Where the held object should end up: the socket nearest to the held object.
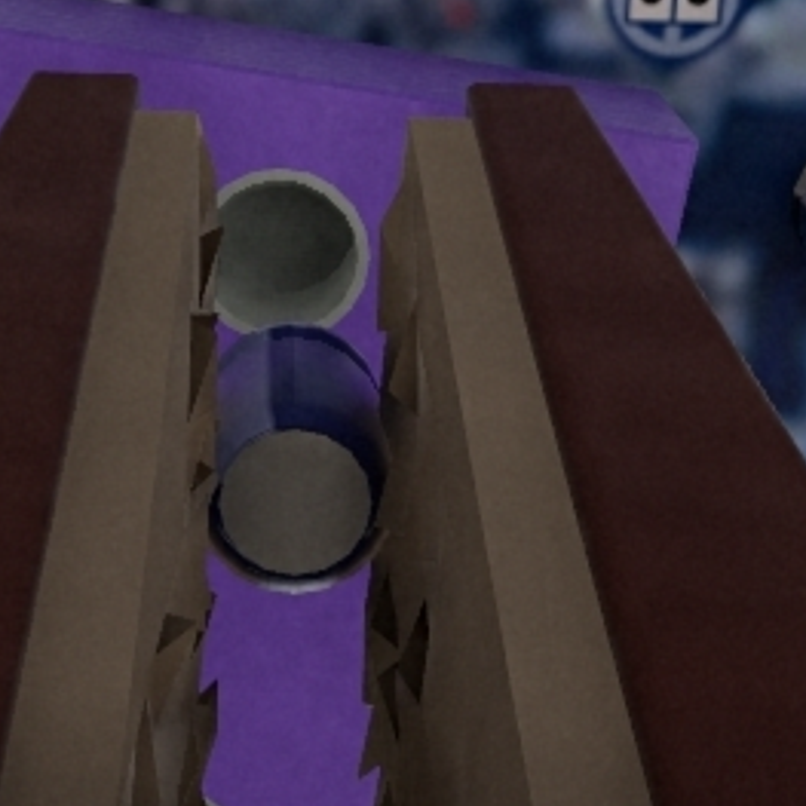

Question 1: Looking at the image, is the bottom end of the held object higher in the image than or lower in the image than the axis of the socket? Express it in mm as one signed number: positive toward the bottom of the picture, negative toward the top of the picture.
-2
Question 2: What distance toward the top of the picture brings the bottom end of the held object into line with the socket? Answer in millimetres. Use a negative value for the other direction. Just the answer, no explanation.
-2
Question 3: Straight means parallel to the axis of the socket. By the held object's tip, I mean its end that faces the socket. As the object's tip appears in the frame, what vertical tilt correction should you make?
Tip tilted up
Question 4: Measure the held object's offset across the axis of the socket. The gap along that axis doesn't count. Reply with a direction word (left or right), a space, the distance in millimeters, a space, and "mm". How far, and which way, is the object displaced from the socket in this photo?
right 1 mm
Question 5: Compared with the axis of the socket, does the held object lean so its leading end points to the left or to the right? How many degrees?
1 degree left
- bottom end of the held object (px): (291, 403)
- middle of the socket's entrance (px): (279, 256)
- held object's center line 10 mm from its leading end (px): (294, 493)
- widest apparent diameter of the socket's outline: 157 px
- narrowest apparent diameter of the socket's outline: 149 px
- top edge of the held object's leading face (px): (292, 317)
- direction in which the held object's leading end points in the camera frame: [0.00, -0.24, 0.97]
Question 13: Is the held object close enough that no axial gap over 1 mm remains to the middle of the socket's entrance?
no
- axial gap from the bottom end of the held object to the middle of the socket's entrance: 26 mm
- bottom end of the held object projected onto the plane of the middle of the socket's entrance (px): (298, 222)
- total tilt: 3 degrees
